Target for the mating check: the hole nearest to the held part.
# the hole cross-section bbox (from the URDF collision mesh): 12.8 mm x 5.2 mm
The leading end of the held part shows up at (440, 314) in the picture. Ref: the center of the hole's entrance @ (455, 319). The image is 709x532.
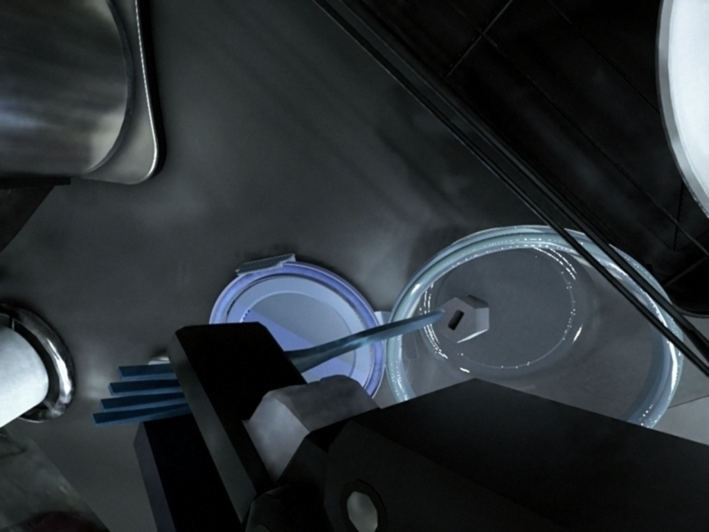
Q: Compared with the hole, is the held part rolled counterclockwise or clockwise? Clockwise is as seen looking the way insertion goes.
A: Clockwise
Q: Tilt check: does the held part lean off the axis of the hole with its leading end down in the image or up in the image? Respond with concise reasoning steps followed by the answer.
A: Leading end at (440, 314)
50 mm back along its center line: (398, 326)
If it were straight, that would be at (401, 319)
The difference has a component of 6.9 px down in the image
At about 2.29 px/mm, that's 6.9 / 2.29 = 3.0 mm
Its back end leans asin(3.0 / 50) = 3° that way, so its leading end points up in the image
Answer: Up
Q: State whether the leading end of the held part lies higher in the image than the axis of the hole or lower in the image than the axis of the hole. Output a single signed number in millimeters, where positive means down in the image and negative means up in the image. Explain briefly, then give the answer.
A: Leading end at (440, 314), hole at (455, 319)
Gap along the axis ≈ 24.0 mm
Pushed straight in, it lands at (453, 313)
Its miss has a component of 6.6 px up in the image
Scale that way ≈ 1.67 px/mm
Offset = 6.6 / 1.67 = 4.0 mm
Answer: -4.0
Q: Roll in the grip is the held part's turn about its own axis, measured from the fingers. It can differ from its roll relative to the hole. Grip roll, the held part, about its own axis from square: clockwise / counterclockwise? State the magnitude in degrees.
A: Clockwise, 12°
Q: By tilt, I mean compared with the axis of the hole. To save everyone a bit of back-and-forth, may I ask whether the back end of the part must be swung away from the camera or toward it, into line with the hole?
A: Toward
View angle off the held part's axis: 22°
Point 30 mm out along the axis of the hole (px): (438, 322)
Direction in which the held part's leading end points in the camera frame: [0.56, 0.01, 0.83]
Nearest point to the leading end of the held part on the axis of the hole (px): (442, 321)
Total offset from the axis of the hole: 4.0 mm
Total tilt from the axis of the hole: 4°
